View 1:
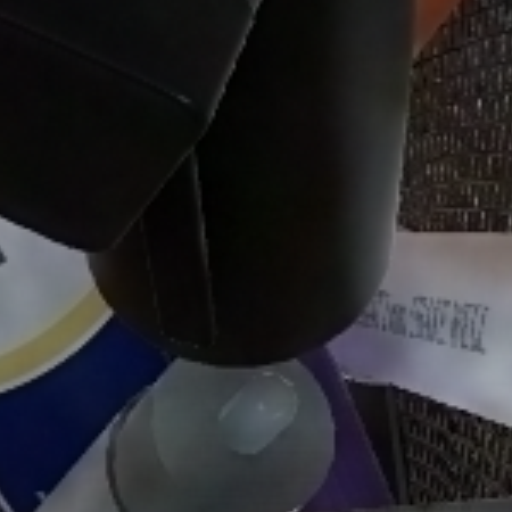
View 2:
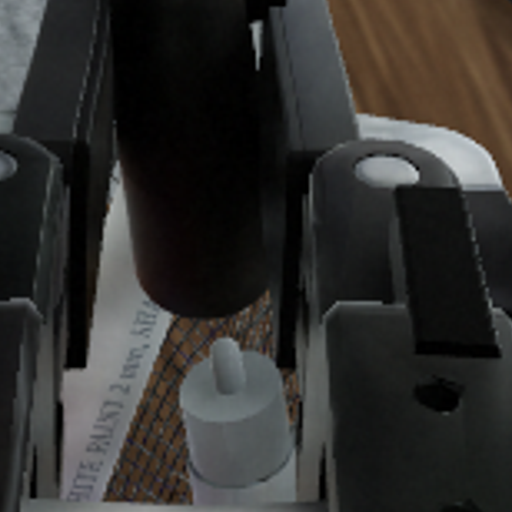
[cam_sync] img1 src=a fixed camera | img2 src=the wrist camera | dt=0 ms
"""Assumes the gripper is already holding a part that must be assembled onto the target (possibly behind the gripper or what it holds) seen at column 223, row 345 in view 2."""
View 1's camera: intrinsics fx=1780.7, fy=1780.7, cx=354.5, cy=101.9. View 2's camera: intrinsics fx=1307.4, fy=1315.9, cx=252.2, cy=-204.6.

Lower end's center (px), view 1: (239, 227)
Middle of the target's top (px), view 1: (268, 392)
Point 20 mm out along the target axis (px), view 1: (272, 252)
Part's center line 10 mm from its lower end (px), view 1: (239, 140)
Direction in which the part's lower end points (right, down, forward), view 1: [-0.05, 0.54, 0.84]
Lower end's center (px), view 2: (208, 255)
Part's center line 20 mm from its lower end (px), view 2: (194, 145)
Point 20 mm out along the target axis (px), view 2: (208, 252)
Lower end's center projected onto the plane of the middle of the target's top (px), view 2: (225, 359)
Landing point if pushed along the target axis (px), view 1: (240, 386)
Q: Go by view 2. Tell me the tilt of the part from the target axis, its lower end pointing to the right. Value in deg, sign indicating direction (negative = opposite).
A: -1
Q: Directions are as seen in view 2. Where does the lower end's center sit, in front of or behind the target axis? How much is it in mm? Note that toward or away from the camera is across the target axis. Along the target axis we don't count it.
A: 2.1 mm in front
